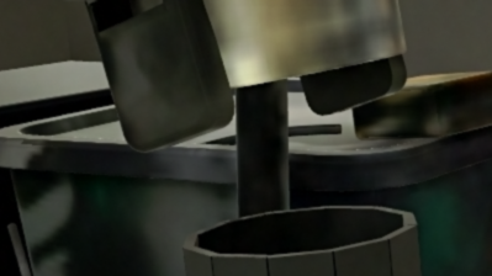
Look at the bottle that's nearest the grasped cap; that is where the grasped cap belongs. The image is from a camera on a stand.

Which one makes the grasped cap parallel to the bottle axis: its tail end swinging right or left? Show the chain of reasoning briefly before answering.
Lower end at [272, 77]
10 mm back along its center line: [262, 23]
If it were straight, that would be at [267, 23]
The difference has a component of 5.1 px left
At about 5.5 px/mm, that's 5.1 / 5.5 = 0.9 mm
Its tail end leans asin(0.9 / 10) = 5° that way, so its lower end points right
So: right

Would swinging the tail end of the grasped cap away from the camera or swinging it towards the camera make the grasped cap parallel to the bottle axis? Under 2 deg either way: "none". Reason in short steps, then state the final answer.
If it were straight, the grasped cap would be seen about 85° from end-on
It's seen about 89° from end-on
Its tail end leans 89 - 85 = 4° away from the camera, so its lower end points towards the camera
So: towards
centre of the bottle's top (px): [299, 228]
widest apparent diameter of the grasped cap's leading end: 274 px
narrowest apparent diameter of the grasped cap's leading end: 6 px
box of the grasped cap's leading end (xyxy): [138, 52, 407, 103]
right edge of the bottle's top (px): [417, 217]
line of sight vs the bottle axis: 79 deg
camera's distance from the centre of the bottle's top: 28.5 cm
